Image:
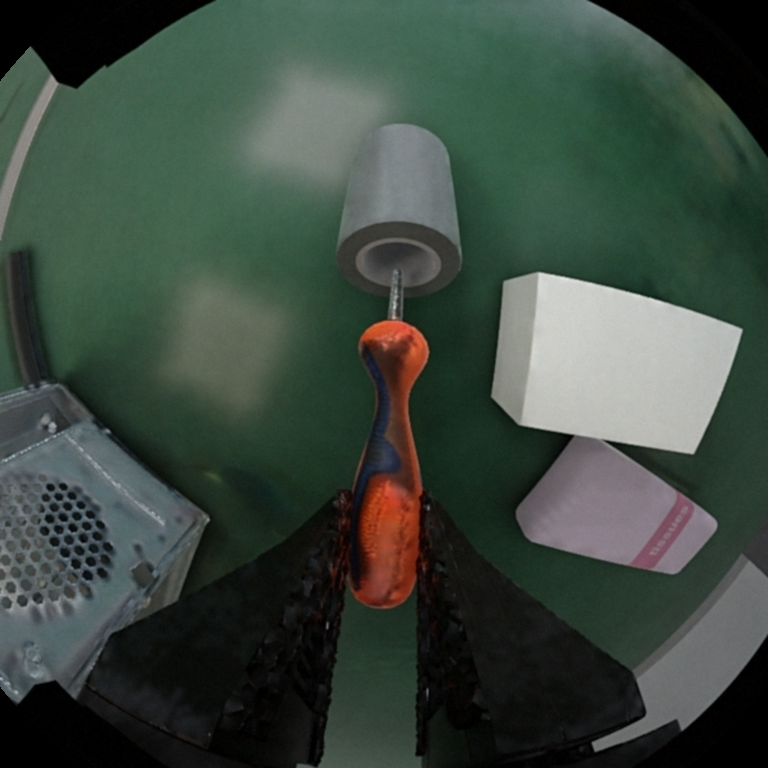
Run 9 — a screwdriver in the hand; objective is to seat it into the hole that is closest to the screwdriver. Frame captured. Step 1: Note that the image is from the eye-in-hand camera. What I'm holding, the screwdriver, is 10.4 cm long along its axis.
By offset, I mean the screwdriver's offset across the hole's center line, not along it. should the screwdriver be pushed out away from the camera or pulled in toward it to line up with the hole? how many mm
pulled in toward the camera, 3 mm

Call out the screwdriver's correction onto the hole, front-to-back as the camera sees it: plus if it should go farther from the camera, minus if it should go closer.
-3 mm

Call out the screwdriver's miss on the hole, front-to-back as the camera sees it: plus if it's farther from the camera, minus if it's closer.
+3 mm

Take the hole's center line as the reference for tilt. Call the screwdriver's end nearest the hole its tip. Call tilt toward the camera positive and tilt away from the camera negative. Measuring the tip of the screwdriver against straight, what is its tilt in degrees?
+15°

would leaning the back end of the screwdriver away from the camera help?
no

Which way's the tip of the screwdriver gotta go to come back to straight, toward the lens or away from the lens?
Away
